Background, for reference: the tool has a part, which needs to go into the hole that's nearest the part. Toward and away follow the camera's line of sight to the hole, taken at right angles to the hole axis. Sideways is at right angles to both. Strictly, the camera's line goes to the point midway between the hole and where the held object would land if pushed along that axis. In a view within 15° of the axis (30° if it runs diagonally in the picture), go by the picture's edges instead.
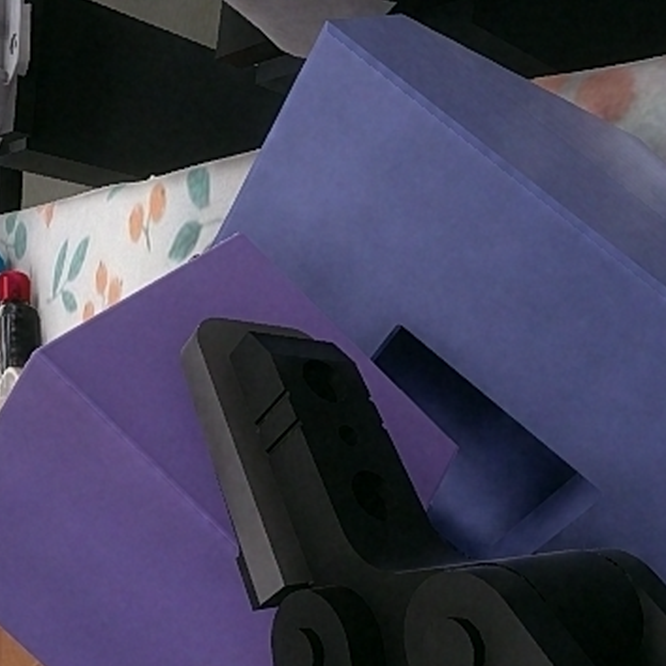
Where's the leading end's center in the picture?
(270, 427)

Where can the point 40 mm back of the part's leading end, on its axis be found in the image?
(145, 556)

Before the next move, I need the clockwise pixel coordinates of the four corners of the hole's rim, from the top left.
(397, 322), (610, 495), (445, 622), (275, 479)

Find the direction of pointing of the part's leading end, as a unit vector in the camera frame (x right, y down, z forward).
[0.43, -0.47, 0.78]

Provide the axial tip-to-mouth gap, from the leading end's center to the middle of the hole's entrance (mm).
25.9 mm

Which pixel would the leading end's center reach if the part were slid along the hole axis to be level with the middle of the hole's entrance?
(327, 371)

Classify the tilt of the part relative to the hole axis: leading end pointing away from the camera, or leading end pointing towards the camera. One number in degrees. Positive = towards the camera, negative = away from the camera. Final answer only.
0

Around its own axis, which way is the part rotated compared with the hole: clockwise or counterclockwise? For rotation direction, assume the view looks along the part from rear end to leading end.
clockwise

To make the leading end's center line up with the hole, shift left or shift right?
right

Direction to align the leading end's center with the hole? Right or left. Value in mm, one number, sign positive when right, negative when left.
31.5

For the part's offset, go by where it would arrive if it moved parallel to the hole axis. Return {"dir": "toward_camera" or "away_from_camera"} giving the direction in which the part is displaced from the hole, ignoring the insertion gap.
{"dir": "toward_camera"}

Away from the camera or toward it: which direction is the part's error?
Toward the camera.
